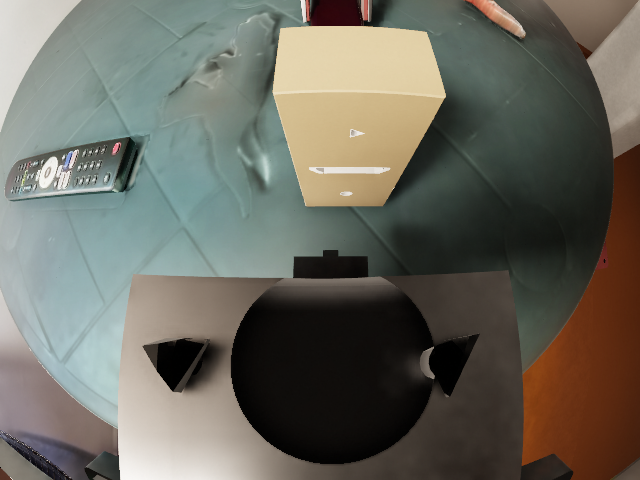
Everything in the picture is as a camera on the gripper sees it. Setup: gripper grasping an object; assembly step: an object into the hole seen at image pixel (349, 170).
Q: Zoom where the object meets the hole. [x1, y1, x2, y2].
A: [220, 140, 400, 320]
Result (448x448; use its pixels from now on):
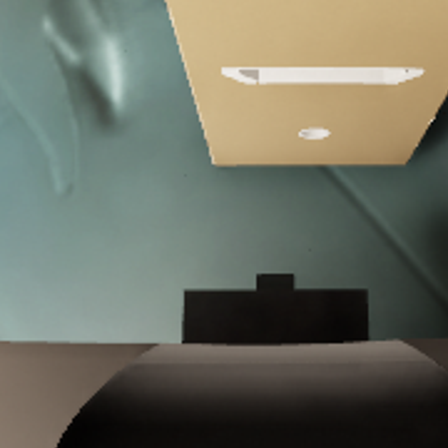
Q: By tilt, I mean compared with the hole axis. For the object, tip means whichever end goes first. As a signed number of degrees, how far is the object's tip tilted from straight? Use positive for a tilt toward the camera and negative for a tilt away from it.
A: -10°
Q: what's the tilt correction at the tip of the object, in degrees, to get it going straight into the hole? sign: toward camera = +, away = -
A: +10°
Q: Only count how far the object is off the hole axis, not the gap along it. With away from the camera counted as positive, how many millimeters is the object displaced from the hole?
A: -9 mm
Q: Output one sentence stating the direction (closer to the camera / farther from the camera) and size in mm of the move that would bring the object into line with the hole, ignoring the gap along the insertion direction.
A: Move it 9 mm farther from the camera.
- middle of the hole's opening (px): [323, 75]
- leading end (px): [275, 275]
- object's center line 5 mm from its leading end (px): [275, 305]
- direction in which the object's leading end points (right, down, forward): [0.01, -0.94, 0.34]
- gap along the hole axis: 38 mm
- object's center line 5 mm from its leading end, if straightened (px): [275, 306]
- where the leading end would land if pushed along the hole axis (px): [273, 54]
